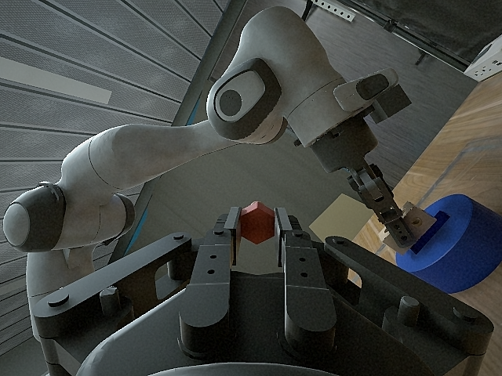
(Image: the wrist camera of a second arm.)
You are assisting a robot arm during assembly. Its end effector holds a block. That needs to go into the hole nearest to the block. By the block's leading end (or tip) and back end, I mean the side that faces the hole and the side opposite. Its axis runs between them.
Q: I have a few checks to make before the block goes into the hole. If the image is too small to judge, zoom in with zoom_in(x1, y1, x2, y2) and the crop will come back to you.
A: zoom_in(370, 180, 480, 290)
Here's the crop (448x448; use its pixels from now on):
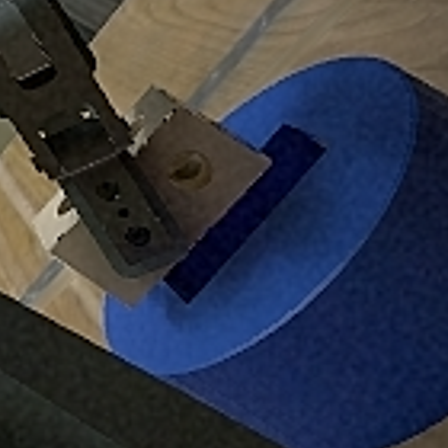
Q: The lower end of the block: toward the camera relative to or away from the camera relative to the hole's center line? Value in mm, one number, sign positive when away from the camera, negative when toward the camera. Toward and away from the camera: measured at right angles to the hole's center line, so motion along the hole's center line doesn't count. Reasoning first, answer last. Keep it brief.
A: Leading end at [186, 221], hole at [236, 211]
Gap along the axis ≈ 11.7 mm
Pushed straight in, it lands at [221, 243]
Its miss has a component of 9.5 px toward the camera
Scale that way ≈ 1.57 px/mm
Offset = 9.5 / 1.57 = 6.1 mm
So: -6.1
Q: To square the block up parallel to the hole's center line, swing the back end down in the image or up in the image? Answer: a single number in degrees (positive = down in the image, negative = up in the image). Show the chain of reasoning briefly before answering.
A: Leading end at [186, 221]
10 mm back along its center line: [157, 203]
If it were straight, that would be at [157, 203]
The difference has a component of 0.0 px up in the image
At about 3.2 px/mm, that's 0.0 / 3.2 = 0.0 mm
Its back end leans asin(0.0 / 10) = 0° that way
So: 0
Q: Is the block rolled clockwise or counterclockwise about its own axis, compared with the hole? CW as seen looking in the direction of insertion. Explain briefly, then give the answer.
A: Across its leading end, its midline runs from [121, 290] to [256, 148]
Matched to the hole, that would run from [123, 294] to [252, 146]
So it's rolled about 5° clockwise
So: clockwise
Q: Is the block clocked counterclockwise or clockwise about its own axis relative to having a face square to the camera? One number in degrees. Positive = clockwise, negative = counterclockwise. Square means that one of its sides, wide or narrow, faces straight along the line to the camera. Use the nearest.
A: 8
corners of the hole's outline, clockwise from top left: [283, 123], [333, 142], [188, 305], [153, 271]
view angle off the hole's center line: 66°
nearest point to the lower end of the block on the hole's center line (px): [202, 190]
